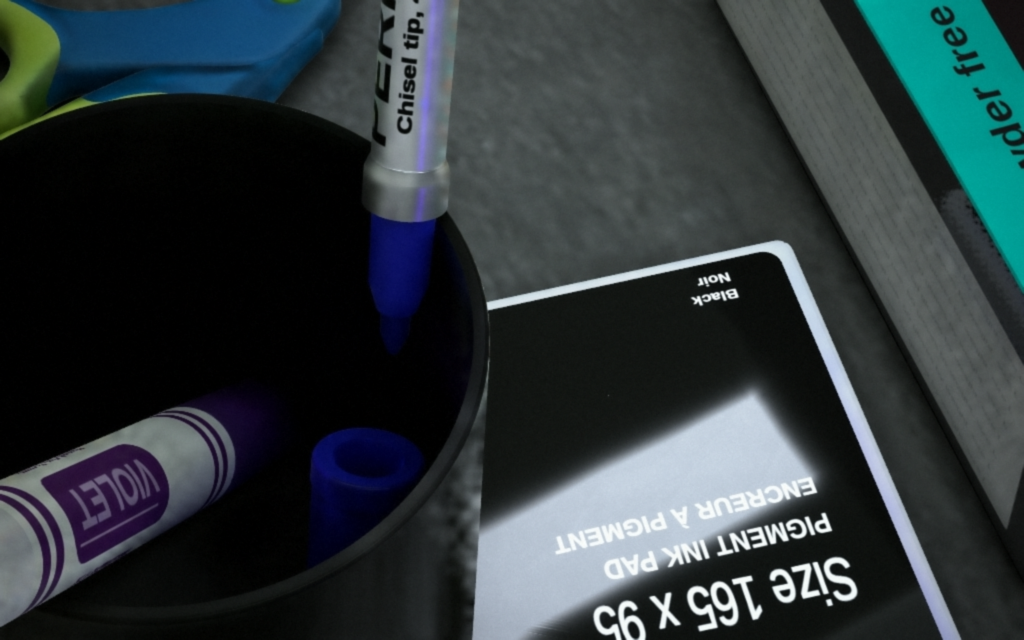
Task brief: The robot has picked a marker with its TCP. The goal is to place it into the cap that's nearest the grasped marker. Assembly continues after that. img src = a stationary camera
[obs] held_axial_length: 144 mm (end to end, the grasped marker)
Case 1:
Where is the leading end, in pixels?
[392, 352]
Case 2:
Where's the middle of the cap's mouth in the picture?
[368, 457]
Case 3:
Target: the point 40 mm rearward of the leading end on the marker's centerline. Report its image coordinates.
[414, 85]
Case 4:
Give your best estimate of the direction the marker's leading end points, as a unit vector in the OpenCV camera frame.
[-0.09, 0.87, 0.48]
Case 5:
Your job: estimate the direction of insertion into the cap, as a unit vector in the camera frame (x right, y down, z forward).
[-0.10, 0.87, 0.49]
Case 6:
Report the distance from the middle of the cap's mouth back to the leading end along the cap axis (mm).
15.7 mm
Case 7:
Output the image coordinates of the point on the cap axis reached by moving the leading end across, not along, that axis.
[377, 361]
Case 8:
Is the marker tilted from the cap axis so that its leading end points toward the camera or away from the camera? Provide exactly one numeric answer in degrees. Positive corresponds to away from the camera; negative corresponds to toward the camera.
-1
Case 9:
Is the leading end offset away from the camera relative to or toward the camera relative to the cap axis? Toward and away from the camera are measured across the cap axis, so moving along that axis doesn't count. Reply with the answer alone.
Away
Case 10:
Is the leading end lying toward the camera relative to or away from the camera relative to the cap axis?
Away
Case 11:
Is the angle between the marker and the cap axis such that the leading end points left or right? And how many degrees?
Right, 1 deg
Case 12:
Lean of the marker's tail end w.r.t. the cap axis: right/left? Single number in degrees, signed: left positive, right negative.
1
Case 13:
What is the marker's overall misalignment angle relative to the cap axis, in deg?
1 deg
